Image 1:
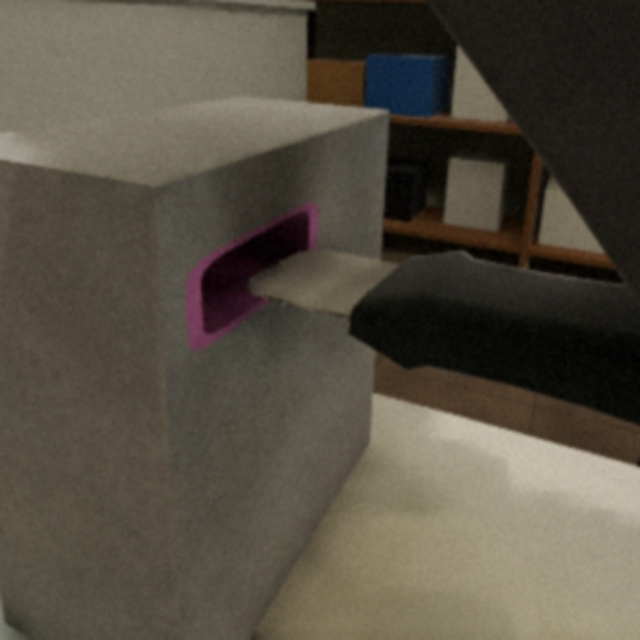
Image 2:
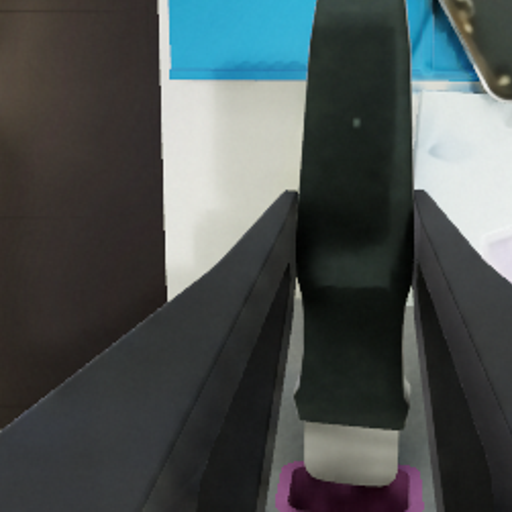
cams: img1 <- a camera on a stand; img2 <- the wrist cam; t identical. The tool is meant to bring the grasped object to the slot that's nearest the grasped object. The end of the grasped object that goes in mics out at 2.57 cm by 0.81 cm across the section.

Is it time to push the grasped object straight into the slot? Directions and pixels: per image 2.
No. Turn the grasped object 5° counterclockwise, as seen from its tail end. Then push it straight in.
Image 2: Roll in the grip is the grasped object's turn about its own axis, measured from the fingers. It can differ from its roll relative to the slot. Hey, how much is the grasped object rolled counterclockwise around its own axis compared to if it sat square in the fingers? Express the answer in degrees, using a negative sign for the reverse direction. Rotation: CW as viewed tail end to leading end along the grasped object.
-7
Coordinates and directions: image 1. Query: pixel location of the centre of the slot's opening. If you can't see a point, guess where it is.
(263, 266)
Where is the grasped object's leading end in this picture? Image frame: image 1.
(274, 265)
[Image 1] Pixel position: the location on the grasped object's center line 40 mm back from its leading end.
(584, 335)
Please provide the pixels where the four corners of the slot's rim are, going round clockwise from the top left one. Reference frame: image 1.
(200, 266), (309, 206), (308, 265), (203, 343)
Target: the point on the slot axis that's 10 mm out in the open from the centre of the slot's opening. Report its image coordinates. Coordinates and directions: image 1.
(327, 280)
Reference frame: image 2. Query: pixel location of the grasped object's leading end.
(350, 483)
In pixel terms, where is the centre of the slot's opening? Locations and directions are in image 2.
(350, 488)
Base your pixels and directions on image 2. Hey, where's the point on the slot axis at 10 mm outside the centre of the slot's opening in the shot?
(351, 449)
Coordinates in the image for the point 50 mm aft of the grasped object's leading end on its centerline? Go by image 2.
(355, 277)
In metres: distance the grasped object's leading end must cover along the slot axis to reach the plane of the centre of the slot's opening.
0.002 m
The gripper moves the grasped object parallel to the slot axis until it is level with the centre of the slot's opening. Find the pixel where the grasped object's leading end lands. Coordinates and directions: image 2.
(349, 490)
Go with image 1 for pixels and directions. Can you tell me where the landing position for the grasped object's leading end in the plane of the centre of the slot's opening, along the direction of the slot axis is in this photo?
(263, 263)
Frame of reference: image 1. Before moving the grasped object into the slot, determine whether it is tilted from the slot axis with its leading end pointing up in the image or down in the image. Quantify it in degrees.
0°
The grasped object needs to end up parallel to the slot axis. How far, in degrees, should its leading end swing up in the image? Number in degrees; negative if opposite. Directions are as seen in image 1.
0
